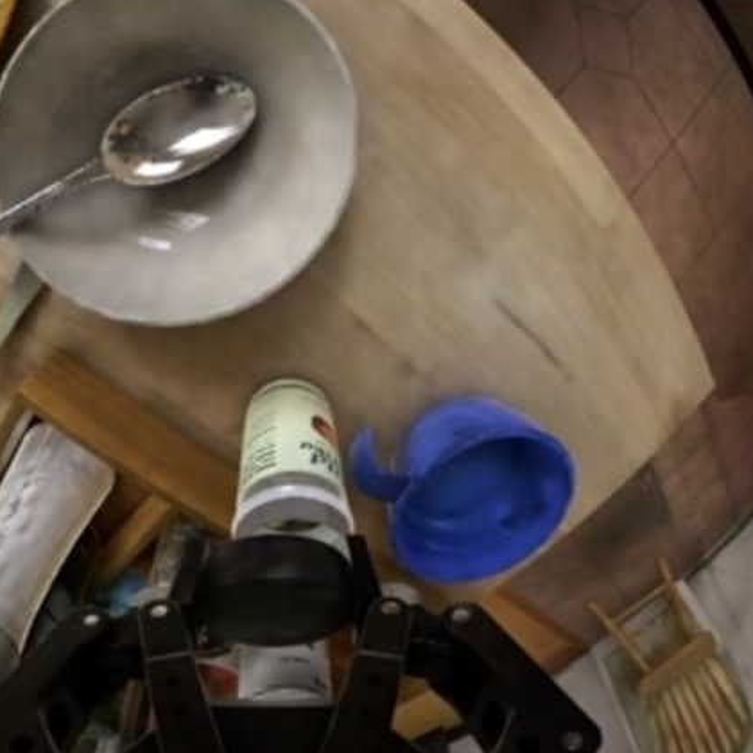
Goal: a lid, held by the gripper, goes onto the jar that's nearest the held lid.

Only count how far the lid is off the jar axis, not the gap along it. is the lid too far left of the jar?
yes
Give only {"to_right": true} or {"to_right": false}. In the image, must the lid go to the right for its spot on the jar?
{"to_right": true}
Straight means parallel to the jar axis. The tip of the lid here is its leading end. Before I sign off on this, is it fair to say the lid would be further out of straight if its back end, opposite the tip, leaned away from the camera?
Yes
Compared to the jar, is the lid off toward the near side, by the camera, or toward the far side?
Toward the near side, 7 mm.
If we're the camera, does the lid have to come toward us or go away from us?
away from us
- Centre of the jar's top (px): (293, 561)
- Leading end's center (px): (275, 577)
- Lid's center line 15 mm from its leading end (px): (275, 616)
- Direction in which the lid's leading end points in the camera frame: [0.03, -0.58, 0.81]
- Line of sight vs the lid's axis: 58.6°
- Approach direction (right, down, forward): [0.04, -0.44, 0.90]
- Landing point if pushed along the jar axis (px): (275, 549)
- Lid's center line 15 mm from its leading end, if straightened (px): (275, 612)
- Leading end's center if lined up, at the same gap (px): (294, 589)
